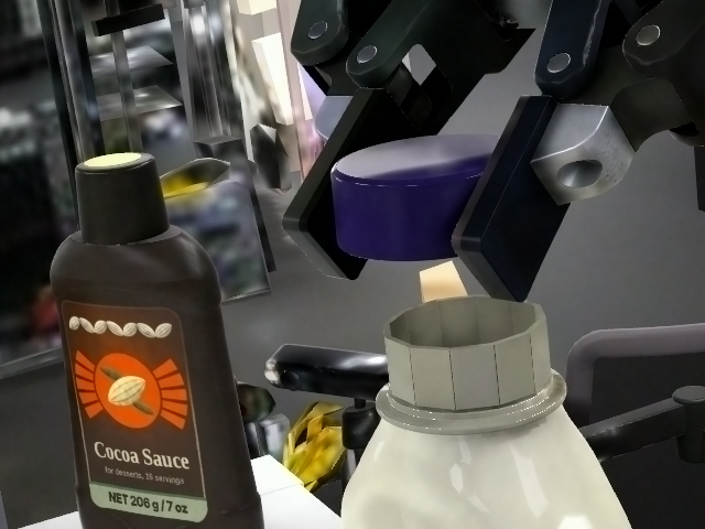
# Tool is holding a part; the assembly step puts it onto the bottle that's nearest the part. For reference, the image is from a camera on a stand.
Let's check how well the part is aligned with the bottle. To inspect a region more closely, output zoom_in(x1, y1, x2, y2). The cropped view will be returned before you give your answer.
zoom_in(240, 70, 610, 440)
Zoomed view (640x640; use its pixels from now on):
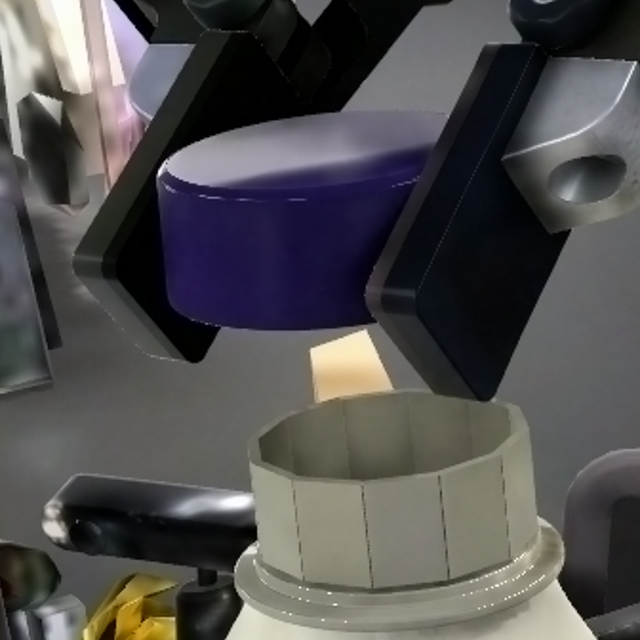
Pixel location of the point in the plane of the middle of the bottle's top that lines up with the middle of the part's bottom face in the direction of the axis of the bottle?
[350, 430]
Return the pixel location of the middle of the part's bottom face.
[334, 282]
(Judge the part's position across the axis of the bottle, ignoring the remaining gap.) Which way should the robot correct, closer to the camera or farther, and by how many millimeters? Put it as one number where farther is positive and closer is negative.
-3 mm
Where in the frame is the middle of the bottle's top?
[387, 433]
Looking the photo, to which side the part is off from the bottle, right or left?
Left
